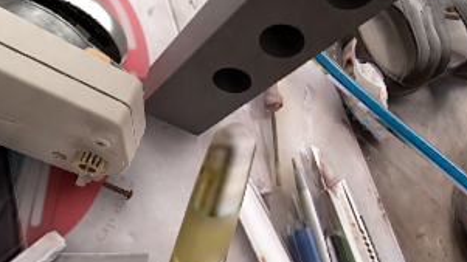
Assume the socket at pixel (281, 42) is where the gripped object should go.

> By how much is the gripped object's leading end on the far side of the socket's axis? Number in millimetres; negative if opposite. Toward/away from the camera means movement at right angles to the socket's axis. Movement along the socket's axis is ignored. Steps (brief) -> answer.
Leading end at (239, 127), socket at (281, 42)
Gap along the axis ≈ 34.8 mm
Pushed straight in, it lands at (249, 44)
Its miss has a component of 5.7 px farther from the camera
Scale that way ≈ 2.07 px/mm
Offset = 5.7 / 2.07 = 2.8 mm
Answer: +2.8
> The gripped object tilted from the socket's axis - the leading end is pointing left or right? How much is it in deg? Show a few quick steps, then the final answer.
Leading end at (239, 127)
30 mm back along its center line: (211, 218)
If it were straight, that would be at (227, 220)
The difference has a component of 16.8 px left
At about 3.65 px/mm, that's 16.8 / 3.65 = 4.6 mm
Its tail end leans asin(4.6 / 30) = 9° that way, so its leading end points right
Answer: 9° right
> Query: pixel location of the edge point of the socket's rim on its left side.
(258, 39)
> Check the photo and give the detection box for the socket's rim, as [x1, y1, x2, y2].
[259, 24, 304, 58]
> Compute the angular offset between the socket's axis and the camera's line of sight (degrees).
45
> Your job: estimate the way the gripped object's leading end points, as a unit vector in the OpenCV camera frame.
[0.22, -0.87, 0.44]
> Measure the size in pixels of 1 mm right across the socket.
2.8
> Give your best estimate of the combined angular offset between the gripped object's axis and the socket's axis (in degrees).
9
